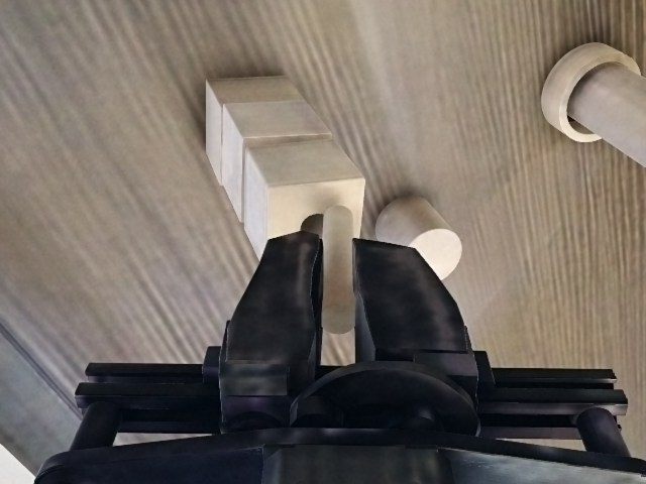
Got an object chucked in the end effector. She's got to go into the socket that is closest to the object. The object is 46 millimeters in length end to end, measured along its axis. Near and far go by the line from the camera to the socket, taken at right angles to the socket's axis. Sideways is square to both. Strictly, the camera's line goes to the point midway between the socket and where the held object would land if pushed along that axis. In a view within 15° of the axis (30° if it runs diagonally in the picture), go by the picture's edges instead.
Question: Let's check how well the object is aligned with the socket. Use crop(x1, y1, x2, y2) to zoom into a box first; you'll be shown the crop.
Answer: crop(260, 140, 440, 320)
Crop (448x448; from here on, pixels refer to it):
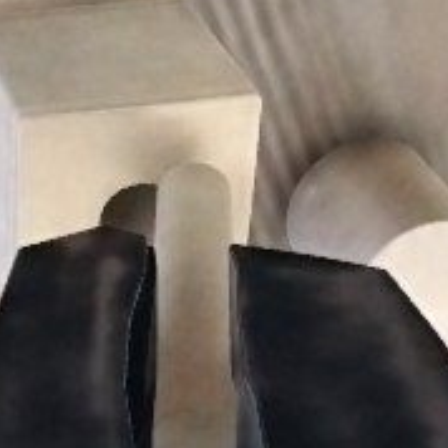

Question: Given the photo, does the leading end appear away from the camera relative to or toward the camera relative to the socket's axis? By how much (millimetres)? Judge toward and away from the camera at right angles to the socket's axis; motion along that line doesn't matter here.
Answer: toward, 2.9 mm

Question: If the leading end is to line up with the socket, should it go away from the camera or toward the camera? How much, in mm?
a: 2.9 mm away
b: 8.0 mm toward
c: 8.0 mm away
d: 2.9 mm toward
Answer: a

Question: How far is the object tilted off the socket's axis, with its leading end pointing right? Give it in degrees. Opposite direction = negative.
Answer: 17

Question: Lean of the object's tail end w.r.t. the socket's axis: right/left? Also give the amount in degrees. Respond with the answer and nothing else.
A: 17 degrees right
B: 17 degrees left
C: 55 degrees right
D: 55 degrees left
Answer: B

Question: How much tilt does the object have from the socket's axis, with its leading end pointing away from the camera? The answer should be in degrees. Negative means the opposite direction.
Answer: 11

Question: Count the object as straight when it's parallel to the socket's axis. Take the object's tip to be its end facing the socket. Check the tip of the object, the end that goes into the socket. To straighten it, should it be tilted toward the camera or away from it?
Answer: Toward the camera

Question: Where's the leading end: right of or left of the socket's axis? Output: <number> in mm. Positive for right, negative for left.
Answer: 7.0

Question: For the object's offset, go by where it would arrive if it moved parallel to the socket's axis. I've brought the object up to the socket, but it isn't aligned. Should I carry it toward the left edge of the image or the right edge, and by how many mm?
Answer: The left edge, 7.0 mm
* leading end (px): (194, 193)
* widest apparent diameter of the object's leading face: 76 px
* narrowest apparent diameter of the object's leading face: 65 px
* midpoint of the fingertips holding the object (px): (194, 347)
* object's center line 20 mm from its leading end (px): (194, 290)
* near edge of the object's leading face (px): (178, 163)
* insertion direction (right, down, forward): [-0.32, -0.53, 0.78]
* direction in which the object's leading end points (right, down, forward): [0.02, -0.53, 0.85]
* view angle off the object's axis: 30 degrees
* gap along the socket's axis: 5.6 mm
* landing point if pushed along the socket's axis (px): (178, 169)
